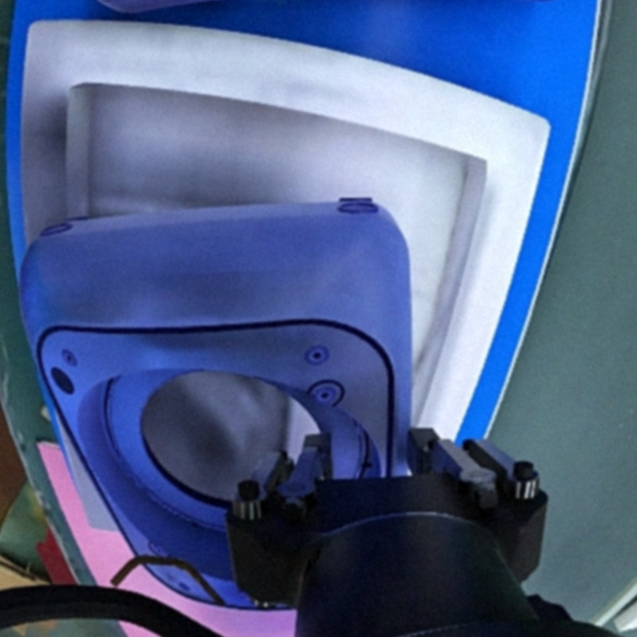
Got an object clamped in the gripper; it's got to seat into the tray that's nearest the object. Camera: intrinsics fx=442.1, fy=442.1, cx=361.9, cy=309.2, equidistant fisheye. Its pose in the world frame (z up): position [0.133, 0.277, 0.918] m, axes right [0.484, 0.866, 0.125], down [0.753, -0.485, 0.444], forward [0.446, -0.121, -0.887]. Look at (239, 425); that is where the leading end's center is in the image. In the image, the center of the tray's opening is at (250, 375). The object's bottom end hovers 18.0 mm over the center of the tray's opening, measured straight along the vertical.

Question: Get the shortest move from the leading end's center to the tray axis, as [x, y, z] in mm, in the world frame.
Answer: [-13.3, 15.9, 0.0]
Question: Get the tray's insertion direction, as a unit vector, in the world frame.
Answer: [0.00, 0.00, -1.00]
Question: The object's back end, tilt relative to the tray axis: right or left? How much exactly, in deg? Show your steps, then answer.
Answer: Leading end at (239, 425)
50 mm back along its center line: (222, 495)
If it were straight, that would be at (229, 497)
The difference has a component of 6.7 px left
At about 2.22 px/mm, that's 6.7 / 2.22 = 3.0 mm
Its back end leans asin(3.0 / 50) = 3° that way, so its leading end points right
Answer: Left, 3 degrees
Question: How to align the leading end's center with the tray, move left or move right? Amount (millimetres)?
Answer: Right, 2.0 mm
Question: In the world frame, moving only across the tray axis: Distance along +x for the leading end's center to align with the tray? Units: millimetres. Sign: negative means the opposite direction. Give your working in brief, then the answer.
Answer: Move right ≈ 2.0 mm, along [0.70, 0.71, 0.00]
Move farther from the camera ≈ -20.7 mm, along [0.71, -0.70, 0.00]
x: 2.0 × 0.7 + -20.7 × 0.71 = -13.3 mm
Answer: -13.3
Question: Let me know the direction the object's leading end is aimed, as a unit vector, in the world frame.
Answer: [0.05, 0.04, -1.00]
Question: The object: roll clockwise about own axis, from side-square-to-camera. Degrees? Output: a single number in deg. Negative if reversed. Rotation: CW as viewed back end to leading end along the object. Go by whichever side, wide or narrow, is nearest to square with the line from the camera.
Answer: -20
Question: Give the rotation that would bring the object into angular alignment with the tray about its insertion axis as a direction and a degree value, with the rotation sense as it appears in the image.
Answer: clockwise 11 deg
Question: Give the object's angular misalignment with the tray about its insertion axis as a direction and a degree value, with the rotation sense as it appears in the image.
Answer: anticlockwise 11 deg
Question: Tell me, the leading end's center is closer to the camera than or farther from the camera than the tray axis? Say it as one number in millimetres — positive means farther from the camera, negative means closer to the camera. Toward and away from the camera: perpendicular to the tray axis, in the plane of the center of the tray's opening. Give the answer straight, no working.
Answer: 20.7
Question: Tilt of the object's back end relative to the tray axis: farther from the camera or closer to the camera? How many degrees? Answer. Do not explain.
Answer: 0 degrees
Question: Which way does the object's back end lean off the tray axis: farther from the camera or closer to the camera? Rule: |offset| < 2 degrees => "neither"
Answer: neither
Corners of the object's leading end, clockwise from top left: (36, 223), (412, 192), (397, 544), (155, 543)
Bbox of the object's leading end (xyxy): [36, 192, 412, 544]
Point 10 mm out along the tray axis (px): (248, 386)
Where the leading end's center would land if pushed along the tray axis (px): (242, 404)
